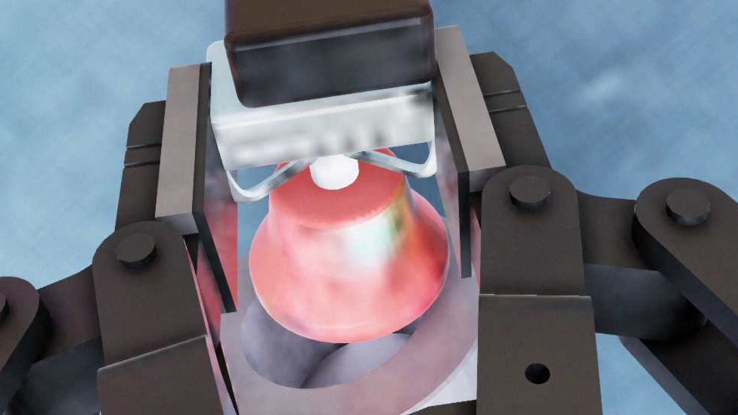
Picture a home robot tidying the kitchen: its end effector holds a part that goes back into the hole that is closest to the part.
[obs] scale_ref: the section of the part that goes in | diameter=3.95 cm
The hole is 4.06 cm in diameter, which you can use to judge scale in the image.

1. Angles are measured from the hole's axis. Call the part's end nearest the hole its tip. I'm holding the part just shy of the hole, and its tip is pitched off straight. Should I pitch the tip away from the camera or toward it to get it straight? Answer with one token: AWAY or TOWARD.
TOWARD
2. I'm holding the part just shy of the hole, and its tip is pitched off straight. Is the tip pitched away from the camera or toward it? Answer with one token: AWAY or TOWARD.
AWAY
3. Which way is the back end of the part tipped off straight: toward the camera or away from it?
The back end is tipped toward the camera.
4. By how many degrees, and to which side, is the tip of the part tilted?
8° to the left
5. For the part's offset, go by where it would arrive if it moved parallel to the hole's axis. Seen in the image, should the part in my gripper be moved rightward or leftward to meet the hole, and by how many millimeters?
Leftward, 7.1 mm
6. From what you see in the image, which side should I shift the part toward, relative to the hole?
The left
